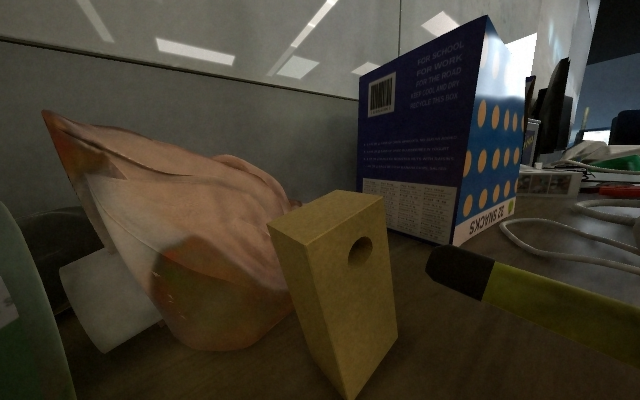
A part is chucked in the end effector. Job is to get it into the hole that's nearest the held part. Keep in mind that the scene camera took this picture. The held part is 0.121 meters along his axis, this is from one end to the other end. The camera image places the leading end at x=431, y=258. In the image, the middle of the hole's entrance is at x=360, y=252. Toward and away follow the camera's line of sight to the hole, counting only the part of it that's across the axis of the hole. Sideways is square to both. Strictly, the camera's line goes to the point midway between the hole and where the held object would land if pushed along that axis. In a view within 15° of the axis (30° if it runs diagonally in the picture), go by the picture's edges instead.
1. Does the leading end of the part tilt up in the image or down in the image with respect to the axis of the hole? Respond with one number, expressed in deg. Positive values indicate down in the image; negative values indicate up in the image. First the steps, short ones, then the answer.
Leading end at x=431, y=258
30 mm back along its center line: x=594, y=325
If it were straight, that would be at x=602, y=317
The difference has a component of 10.0 px down in the image
At about 5.25 px/mm, that's 10.0 / 5.25 = 1.9 mm
Its back end leans asin(1.9 / 30) = 4° that way, so its leading end points up in the image
=> -4
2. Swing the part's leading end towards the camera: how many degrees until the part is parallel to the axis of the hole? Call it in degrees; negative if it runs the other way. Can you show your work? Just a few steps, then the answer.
If it were straight, the part would be seen about 72° from end-on
It's seen about 79° from end-on
Its back end leans 79 - 72 = 7° away from the camera, so its leading end points towards the camera
=> -7
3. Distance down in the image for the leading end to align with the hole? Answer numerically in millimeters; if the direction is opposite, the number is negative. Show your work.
Leading end at x=431, y=258, hole at x=360, y=252
Gap along the axis ≈ 25.3 mm
Pushed straight in, it lands at x=365, y=235
Its miss has a component of 17.9 px up in the image
Scale that way ≈ 2.48 px/mm
Offset = 17.9 / 2.48 = 7.2 mm
=> +7.2
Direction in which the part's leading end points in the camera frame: [-0.68, -0.24, 0.69]
